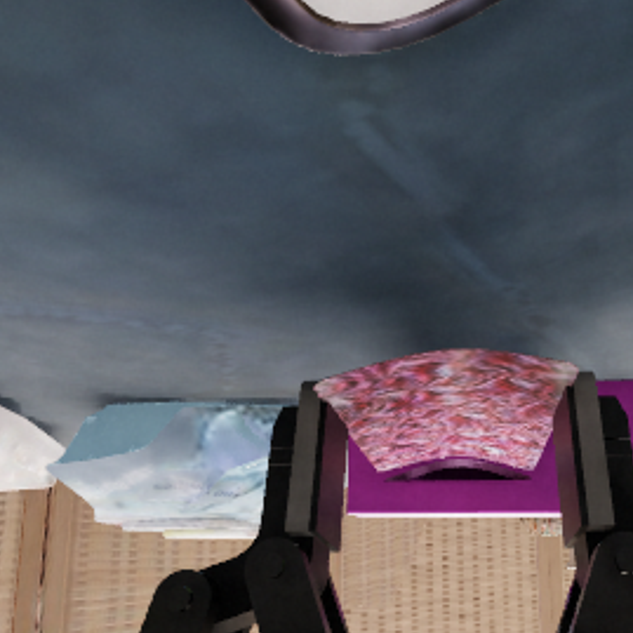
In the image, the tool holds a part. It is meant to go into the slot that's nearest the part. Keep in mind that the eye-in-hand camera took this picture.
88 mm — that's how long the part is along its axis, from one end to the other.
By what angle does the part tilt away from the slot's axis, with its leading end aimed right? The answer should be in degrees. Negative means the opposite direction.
0
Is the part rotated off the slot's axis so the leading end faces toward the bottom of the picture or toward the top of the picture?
Down
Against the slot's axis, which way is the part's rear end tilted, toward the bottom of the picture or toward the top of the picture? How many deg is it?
Up, 6°
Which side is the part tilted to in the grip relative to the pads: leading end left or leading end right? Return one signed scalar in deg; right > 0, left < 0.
0
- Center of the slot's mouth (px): [457, 469]
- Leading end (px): [455, 463]
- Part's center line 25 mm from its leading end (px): [453, 444]
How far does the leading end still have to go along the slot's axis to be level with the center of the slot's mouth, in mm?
Can't tell exactly from nearly end-on: roughly 2 to 24 mm. A side view would settle it.
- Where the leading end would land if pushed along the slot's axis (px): [456, 470]
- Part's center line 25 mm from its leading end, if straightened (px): [453, 452]
